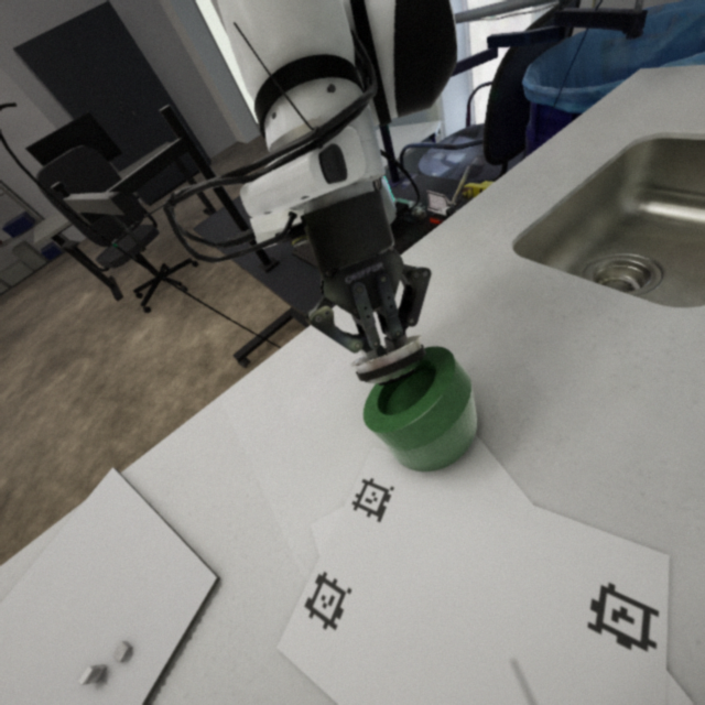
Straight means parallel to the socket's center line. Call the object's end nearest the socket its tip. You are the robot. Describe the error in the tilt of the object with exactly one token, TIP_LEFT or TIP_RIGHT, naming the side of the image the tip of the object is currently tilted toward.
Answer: TIP_LEFT
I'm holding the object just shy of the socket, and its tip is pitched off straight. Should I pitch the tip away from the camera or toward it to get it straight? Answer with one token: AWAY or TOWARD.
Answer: AWAY
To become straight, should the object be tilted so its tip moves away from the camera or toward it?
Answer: It should be tilted so its tip moves away from the camera.
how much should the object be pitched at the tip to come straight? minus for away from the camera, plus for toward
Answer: -16°
